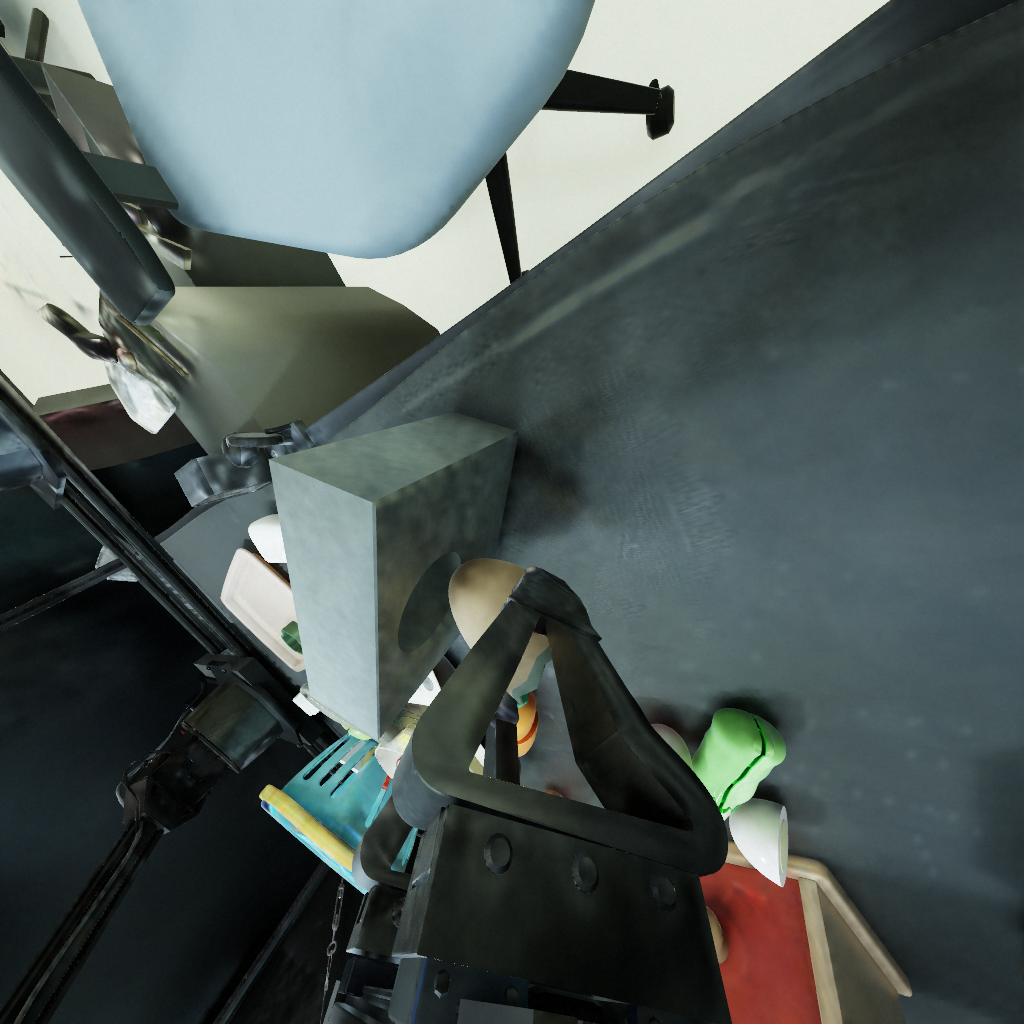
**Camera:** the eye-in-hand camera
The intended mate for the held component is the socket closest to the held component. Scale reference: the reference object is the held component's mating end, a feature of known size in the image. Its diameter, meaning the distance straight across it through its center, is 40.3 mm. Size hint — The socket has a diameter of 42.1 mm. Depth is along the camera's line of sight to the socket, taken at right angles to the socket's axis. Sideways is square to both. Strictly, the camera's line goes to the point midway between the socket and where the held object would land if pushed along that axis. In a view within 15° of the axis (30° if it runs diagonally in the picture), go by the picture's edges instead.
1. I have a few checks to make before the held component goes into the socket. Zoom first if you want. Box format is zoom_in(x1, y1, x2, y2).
zoom_in(370, 440, 620, 690)
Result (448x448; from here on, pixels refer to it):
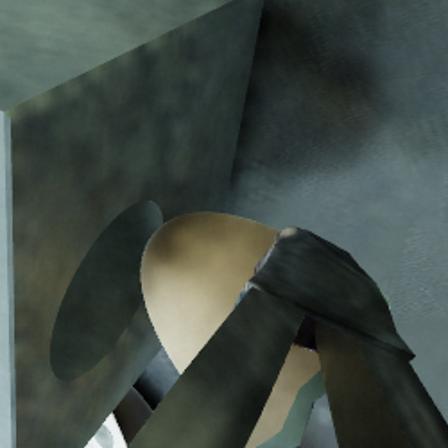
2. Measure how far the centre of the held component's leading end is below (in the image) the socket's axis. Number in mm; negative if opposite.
-15
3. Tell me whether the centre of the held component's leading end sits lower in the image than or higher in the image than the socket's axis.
Higher
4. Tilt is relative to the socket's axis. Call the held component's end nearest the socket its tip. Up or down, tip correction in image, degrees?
Down 15°
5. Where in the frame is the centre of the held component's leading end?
(156, 234)
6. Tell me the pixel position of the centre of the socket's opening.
(113, 288)
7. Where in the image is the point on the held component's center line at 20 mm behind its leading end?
(220, 288)
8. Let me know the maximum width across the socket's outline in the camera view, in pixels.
200
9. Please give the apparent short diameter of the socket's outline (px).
72
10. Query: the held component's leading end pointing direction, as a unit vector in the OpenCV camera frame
[-0.77, -0.57, 0.28]
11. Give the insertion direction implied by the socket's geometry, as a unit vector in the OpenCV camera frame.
[-0.90, -0.34, 0.28]
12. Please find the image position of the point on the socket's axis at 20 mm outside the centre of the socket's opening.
(191, 326)
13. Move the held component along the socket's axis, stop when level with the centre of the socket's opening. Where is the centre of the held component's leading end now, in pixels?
(147, 230)
